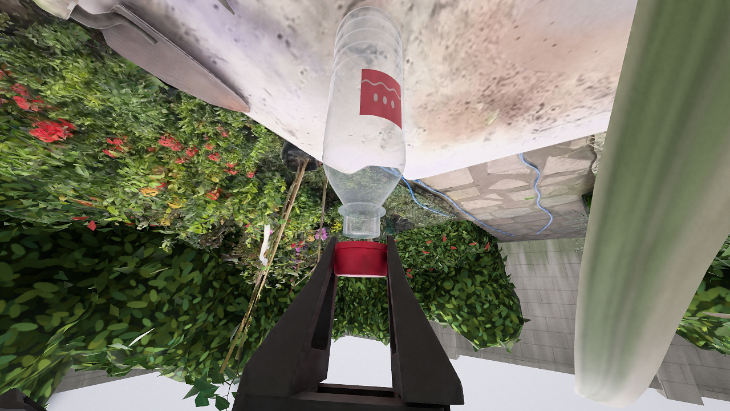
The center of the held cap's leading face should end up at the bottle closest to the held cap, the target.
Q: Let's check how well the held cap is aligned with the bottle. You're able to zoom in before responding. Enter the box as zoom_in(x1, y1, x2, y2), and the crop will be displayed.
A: zoom_in(310, 190, 410, 290)
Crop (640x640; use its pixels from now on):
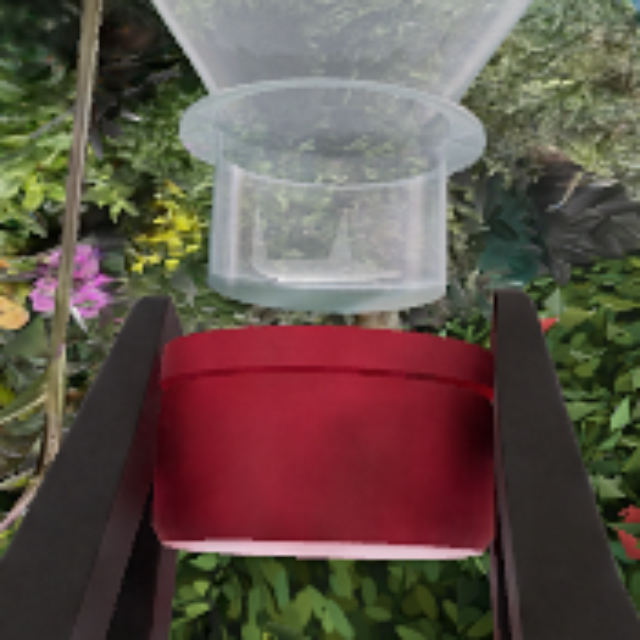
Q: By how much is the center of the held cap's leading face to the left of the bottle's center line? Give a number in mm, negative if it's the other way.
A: -0.5
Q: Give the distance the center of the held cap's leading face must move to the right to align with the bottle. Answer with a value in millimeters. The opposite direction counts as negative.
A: -0.5
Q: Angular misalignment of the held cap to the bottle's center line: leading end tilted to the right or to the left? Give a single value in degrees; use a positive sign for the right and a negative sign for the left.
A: 0
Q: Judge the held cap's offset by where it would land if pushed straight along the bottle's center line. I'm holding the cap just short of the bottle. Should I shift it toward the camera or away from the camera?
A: I should shift it away from the camera.
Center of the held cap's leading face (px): (328, 356)
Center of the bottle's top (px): (326, 287)
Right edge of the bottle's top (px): (447, 291)
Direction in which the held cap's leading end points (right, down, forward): [0.03, -0.94, 0.33]
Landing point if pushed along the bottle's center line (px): (332, 266)
